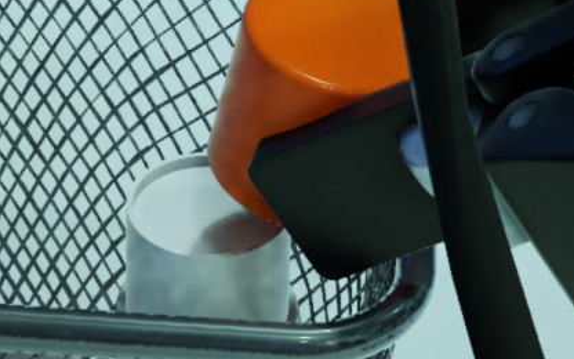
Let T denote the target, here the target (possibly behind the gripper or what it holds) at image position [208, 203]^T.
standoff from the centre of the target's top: 13 mm
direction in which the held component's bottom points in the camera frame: [-0.18, 0.71, 0.68]

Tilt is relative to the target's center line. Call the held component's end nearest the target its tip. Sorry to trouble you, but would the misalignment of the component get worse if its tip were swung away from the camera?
Yes
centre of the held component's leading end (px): x=302, y=166
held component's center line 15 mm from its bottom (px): x=325, y=84
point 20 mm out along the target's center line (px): x=211, y=93
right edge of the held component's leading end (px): x=398, y=182

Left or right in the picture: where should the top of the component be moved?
Left

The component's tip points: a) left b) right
a

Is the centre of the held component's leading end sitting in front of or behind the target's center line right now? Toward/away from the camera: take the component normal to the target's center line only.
in front

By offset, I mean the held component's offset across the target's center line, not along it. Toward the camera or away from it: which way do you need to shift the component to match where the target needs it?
Away
